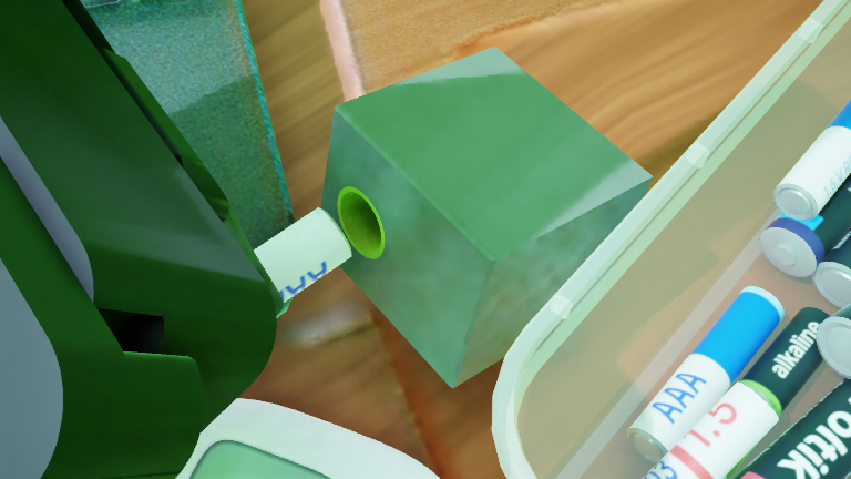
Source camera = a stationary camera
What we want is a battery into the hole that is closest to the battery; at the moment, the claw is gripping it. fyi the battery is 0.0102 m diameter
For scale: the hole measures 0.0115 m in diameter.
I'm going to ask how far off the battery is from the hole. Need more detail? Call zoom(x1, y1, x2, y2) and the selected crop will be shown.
zoom(220, 130, 410, 320)
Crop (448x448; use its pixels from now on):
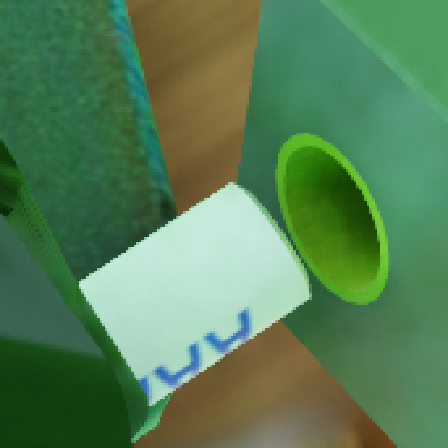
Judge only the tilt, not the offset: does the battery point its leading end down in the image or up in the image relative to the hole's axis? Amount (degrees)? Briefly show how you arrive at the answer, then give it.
Leading end at x=275, y=237
10 mm back along its center line: x=161, y=313
If it were straight, that would be at x=161, y=288
The difference has a component of 22.4 px down in the image
At about 13.91 px/mm, that's 22.4 / 13.91 = 1.6 mm
Its back end leans asin(1.6 / 10) = 9° that way, so its leading end points up in the image
=> Up, 9 degrees
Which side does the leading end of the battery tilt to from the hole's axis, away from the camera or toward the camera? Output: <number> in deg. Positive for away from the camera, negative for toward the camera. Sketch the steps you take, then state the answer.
If it were straight, the battery would be seen about 62° from end-on
It's seen about 81° from end-on
Its back end leans 81 - 62 = 19° away from the camera, so its leading end points toward the camera
=> -19
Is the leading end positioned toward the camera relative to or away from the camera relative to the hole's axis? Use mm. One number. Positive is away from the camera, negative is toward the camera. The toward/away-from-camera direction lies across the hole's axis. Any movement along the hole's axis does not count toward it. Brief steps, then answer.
Leading end at x=275, y=237, hole at x=331, y=219
Gap along the axis ≈ 3.6 mm
Pushed straight in, it lands at x=314, y=220
Its miss has a component of 15.6 px away from the camera
Scale that way ≈ 6.64 px/mm
Offset = 15.6 / 6.64 = 2.3 mm
=> +2.3
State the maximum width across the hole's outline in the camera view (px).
157 px
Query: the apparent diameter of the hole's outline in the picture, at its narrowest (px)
77 px
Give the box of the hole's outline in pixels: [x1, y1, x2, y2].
[283, 145, 380, 291]
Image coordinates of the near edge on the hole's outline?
x=367, y=203
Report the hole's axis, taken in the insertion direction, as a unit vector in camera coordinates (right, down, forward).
[0.76, -0.37, 0.54]
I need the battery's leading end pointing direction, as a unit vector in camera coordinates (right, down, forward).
[0.80, -0.55, 0.22]
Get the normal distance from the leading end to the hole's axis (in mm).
2.4 mm
